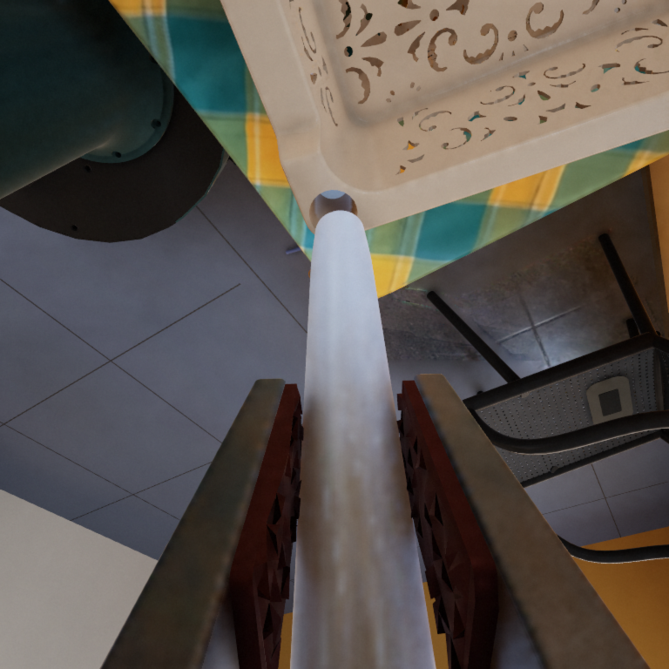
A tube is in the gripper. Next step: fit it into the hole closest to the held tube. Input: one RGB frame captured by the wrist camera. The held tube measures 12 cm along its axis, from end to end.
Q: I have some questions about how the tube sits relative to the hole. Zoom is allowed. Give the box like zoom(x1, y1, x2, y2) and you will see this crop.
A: zoom(240, 150, 440, 350)
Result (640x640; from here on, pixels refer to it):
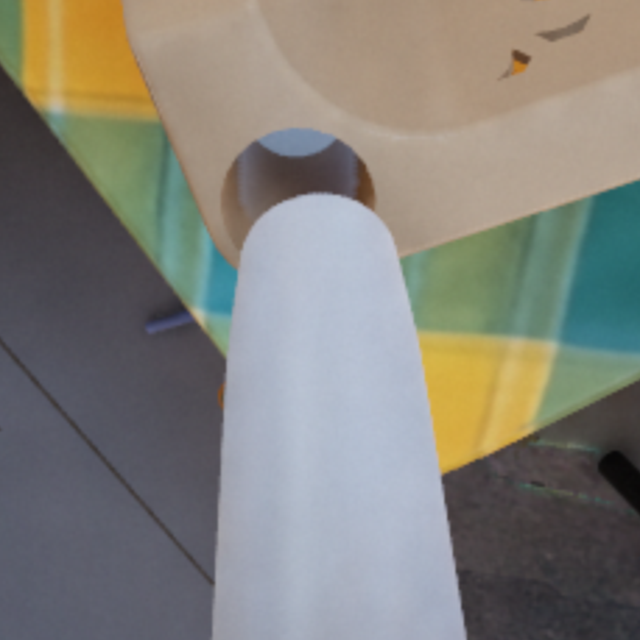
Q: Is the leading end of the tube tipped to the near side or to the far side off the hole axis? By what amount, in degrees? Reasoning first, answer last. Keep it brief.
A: Leading end at (318, 263)
50 mm back along its center line: (337, 633)
If it were straight, that would be at (330, 594)
The difference has a component of 41.1 px to the far side
At about 11.11 px/mm, that's 41.1 / 11.11 = 3.7 mm
Its back end leans asin(3.7 / 50) = 4° that way, so its leading end points to the near side
Answer: near side, 4 degrees
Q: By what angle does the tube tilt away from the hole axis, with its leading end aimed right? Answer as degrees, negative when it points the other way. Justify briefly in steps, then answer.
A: Leading end at (318, 263)
50 mm back along its center line: (337, 633)
If it were straight, that would be at (330, 594)
The difference has a component of 6.7 px right
At about 14.72 px/mm, that's 6.7 / 14.72 = 0.5 mm
Its back end leans asin(0.5 / 50) = 1° that way, so its leading end points left
Answer: -1
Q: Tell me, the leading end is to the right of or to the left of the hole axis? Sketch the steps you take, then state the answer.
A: Leading end at (318, 263), hole at (297, 204)
Gap along the axis ≈ 14.6 mm
Pushed straight in, it lands at (316, 202)
Its miss has a component of 18.4 px right
Scale that way ≈ 9.51 px/mm
Offset = 18.4 / 9.51 = 1.9 mm
Answer: right
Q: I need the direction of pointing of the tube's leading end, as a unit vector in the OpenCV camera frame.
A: [-0.02, -0.69, 0.72]
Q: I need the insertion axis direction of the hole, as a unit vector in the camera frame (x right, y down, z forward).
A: [-0.01, -0.64, 0.77]
